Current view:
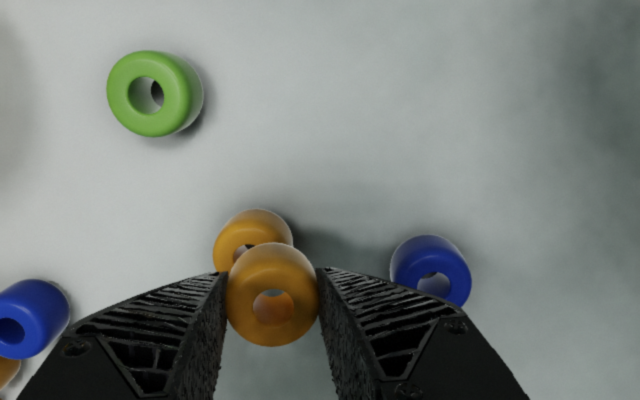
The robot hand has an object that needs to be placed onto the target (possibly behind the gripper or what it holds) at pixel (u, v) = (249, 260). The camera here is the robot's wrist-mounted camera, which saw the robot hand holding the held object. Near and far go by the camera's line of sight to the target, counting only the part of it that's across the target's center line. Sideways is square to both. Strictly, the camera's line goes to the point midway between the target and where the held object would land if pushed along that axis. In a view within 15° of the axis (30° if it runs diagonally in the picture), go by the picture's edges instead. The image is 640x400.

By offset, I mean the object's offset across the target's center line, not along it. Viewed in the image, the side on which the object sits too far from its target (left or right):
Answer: Right
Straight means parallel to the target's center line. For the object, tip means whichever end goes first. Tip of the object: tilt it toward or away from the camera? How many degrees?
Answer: Toward, 5°
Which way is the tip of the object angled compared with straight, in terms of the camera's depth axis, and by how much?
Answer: Away from the camera, 5°
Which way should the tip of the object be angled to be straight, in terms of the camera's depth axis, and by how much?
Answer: Toward the camera, 5°
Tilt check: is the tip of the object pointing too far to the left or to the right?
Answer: left
